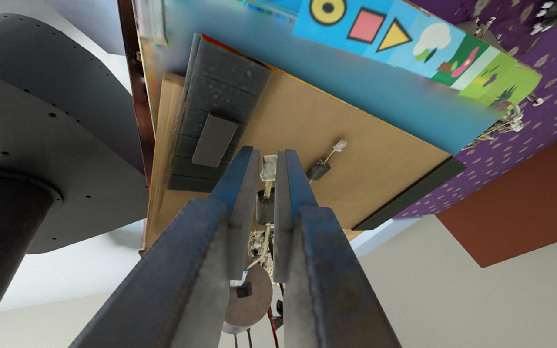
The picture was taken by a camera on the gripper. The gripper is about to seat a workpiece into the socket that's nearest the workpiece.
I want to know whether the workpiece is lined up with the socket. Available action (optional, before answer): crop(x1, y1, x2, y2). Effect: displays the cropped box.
crop(180, 230, 280, 330)
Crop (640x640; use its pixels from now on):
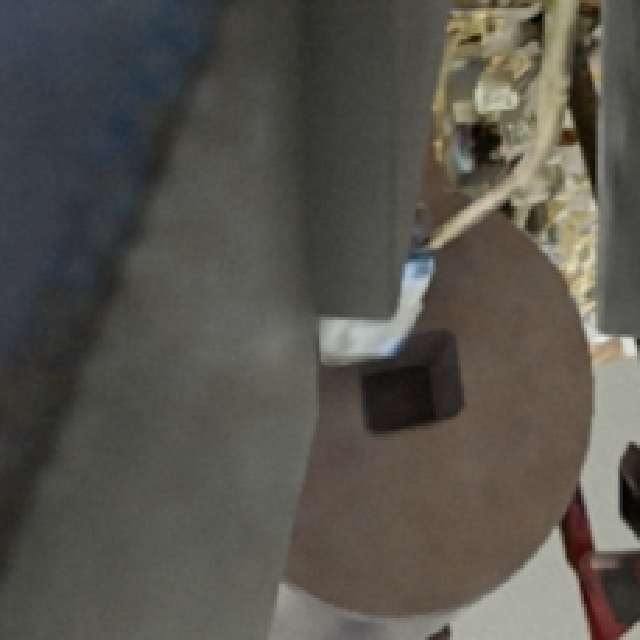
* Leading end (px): (359, 328)
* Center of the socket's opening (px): (411, 380)
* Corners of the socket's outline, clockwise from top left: (355, 344), (454, 326), (467, 415), (364, 437)
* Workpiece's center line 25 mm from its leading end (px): (385, 249)
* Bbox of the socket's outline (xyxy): [355, 326, 467, 437]
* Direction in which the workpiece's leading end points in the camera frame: [-0.27, 0.74, 0.61]
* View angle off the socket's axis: 18°
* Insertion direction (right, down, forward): [-0.32, 0.67, 0.67]
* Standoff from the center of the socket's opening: 0.6 mm
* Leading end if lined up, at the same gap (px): (412, 378)
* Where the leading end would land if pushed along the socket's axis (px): (358, 329)
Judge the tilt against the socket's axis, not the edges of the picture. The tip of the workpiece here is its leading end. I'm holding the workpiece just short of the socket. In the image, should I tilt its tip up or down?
Up
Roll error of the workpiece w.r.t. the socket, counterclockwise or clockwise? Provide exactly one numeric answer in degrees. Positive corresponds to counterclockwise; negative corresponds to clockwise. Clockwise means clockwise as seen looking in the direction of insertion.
1
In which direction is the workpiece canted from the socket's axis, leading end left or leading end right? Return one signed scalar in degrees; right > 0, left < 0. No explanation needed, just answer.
3
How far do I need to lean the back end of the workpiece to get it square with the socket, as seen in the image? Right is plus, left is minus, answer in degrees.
3°
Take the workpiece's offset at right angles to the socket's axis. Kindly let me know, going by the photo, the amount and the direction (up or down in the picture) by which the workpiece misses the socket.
Up, 5.7 mm
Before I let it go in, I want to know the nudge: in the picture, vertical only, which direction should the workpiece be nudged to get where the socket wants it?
Down
